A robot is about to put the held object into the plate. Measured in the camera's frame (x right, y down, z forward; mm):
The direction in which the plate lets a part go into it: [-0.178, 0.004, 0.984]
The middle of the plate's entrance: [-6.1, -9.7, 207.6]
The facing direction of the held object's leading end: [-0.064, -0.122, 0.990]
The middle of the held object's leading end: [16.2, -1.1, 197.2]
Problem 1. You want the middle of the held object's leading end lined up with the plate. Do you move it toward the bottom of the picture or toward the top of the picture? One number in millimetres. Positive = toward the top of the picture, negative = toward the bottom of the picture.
+8.6
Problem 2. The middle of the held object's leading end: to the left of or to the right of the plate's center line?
right
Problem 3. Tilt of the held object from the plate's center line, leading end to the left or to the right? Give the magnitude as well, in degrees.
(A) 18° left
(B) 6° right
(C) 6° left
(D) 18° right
B
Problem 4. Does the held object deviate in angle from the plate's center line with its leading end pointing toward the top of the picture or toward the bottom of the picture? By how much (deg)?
up, 7°
